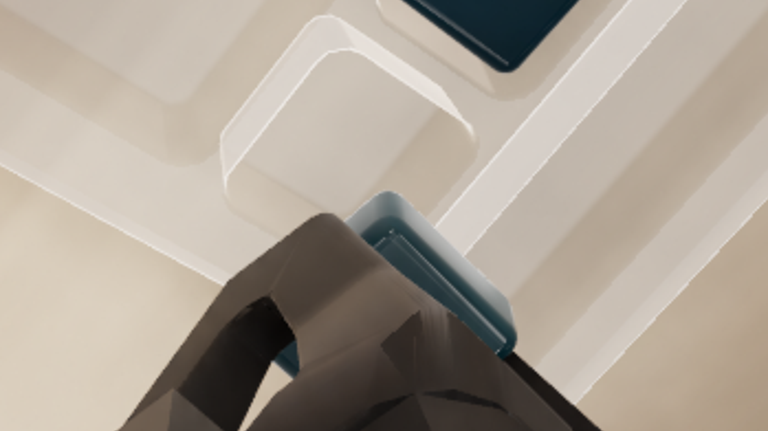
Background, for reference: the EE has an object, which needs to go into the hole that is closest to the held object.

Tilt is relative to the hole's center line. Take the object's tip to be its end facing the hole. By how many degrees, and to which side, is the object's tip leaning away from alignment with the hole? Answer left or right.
8 degrees, right
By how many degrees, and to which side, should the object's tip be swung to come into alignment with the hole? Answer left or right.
8 degrees, left
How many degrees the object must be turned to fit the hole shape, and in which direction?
9° counterclockwise
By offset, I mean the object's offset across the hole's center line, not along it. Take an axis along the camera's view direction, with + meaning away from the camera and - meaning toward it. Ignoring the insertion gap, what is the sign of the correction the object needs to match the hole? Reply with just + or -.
-
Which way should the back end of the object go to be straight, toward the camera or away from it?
Away from the camera, by 9°.
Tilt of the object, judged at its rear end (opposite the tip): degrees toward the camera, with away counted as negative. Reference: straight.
9°
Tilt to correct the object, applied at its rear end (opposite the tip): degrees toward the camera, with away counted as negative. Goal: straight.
-9°
